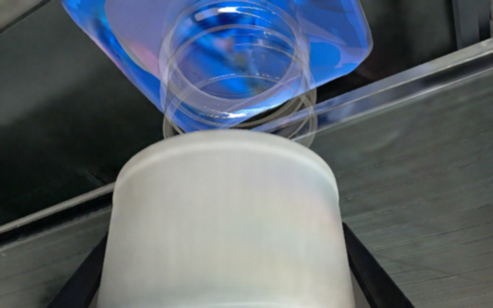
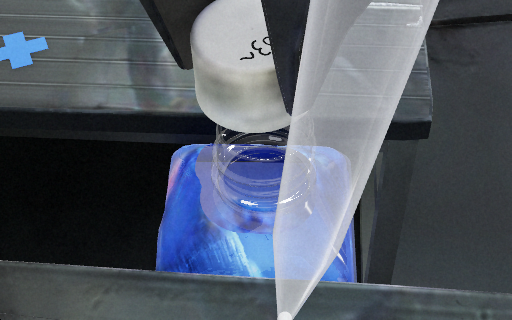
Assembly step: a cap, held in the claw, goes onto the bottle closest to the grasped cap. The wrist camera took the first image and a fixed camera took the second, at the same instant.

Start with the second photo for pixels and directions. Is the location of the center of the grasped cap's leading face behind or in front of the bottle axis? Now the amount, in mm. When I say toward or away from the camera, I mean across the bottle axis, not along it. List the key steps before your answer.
The second photo: leading end at (257, 87), bottle at (265, 125)
The first photo: leading end at (227, 199), bottle at (240, 135)
Let g be the gap along the axis, d the offset away from the second photo's camera, and s the offset to the right in the second photo
s ≈ -2.6 mm
In the second photo it looks 12.7 mm out along the axis: 0.71 g + 0.71 d = 12.7
In the first photo it looks 11.9 mm out along the axis: 0.71 g - 0.61 d - 0.37 s = 11.9
Solving: g = 16.6 mm, d = 1.3 mm
So: behind, 1.3 mm

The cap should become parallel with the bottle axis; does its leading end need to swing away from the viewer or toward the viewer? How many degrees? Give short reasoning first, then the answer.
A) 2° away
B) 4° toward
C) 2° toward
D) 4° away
If it were straight, the cap would be seen about 48° from end-on
It's seen about 44° from end-on
Its back end leans 48 - 44 = 4° toward the viewer, so its leading end points away from the viewer
So: B

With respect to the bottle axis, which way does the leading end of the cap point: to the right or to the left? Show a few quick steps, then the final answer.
Leading end at (257, 87)
20 mm back along its center line: (253, 42)
If it were straight, that would be at (256, 39)
The difference has a component of 2.7 px to the left
At about 3.21 px/mm, that's 2.7 / 3.21 = 0.8 mm
Its back end leans asin(0.8 / 20) = 2° that way, so its leading end points to the right
So: right
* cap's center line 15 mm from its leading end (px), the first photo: (227, 277)
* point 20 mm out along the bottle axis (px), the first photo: (243, 213)
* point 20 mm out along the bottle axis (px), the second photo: (264, 82)
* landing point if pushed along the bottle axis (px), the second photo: (257, 123)
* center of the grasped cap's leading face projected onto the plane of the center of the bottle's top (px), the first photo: (227, 136)

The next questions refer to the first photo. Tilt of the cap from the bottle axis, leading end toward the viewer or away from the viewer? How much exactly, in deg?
toward, 4°

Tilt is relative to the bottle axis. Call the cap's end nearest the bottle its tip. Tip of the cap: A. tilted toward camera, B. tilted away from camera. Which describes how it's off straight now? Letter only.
A
